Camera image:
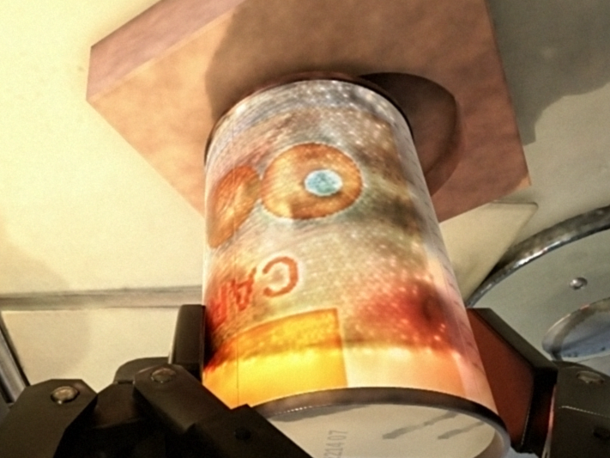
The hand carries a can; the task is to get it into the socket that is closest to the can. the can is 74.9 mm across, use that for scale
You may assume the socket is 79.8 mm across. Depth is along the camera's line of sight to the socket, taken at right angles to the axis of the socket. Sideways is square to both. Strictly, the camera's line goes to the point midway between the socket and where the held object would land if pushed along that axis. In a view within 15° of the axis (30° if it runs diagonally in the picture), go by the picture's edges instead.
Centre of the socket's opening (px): [360, 163]
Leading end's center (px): [306, 160]
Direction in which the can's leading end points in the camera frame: [-0.01, -0.78, 0.62]
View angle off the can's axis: 42.9°
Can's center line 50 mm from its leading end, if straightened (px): [336, 270]
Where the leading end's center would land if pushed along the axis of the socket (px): [304, 152]

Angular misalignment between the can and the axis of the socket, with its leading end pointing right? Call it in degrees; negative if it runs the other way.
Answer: 4.9

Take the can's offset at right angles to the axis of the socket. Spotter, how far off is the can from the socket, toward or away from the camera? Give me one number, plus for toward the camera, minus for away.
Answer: +15.1 mm

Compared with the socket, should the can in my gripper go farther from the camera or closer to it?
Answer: It should go farther from the camera.

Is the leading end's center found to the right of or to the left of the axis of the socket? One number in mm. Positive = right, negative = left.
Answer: -18.3

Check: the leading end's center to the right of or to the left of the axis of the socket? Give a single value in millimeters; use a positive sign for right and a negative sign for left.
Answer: -18.3
